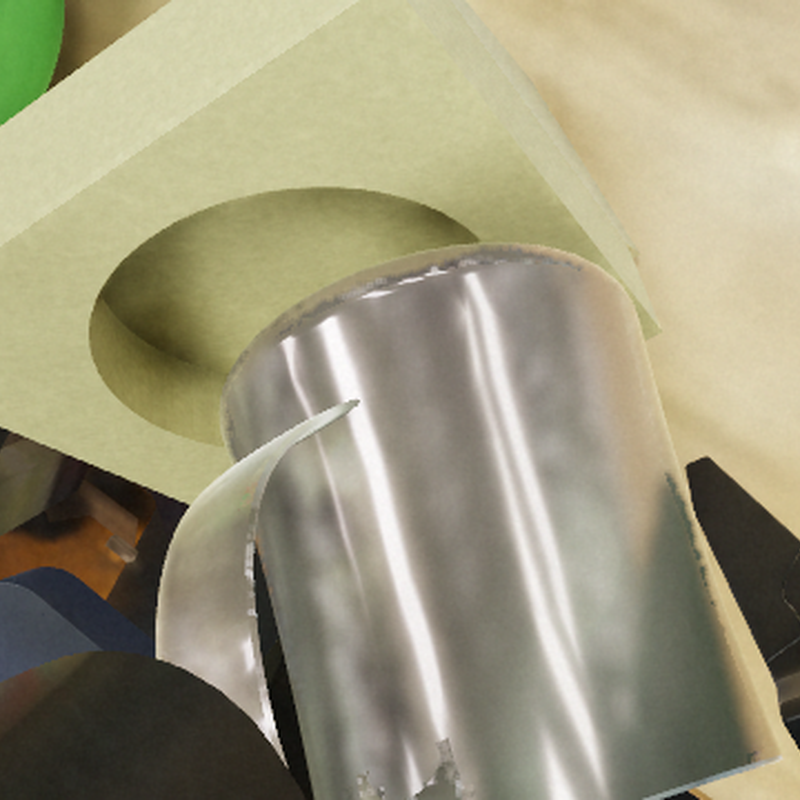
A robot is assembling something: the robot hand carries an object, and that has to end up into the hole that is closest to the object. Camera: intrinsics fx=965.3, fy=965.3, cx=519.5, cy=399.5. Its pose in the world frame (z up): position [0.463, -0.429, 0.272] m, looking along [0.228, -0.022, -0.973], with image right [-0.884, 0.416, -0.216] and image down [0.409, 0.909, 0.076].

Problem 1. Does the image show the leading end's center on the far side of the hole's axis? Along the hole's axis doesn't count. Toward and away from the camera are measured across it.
no
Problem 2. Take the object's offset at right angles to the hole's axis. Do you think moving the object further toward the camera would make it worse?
Yes
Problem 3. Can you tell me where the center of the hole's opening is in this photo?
(311, 340)
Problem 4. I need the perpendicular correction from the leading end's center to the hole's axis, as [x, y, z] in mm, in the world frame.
[22.8, -0.7, 1.1]
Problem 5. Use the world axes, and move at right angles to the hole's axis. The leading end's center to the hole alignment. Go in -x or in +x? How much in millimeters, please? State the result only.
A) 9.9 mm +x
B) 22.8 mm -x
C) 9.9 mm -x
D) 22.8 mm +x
D
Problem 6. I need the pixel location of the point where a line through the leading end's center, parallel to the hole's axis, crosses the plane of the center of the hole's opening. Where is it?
(413, 293)
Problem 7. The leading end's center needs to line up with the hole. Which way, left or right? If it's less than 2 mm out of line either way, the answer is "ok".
left
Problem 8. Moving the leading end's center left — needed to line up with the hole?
yes
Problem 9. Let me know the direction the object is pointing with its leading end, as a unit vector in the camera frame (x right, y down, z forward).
[-0.29, -0.87, 0.40]
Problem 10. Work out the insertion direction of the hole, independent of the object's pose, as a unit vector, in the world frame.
[0.00, -0.85, -0.53]
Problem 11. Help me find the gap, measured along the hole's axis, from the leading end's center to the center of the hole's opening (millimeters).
14.2 mm
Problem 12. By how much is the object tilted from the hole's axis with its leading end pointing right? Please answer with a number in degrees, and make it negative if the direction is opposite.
-3
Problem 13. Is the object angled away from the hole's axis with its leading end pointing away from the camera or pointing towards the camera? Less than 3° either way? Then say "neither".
towards
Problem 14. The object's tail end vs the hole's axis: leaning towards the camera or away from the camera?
away
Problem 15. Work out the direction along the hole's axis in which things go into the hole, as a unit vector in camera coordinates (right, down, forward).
[-0.24, -0.81, 0.54]
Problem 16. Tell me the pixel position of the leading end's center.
(427, 351)
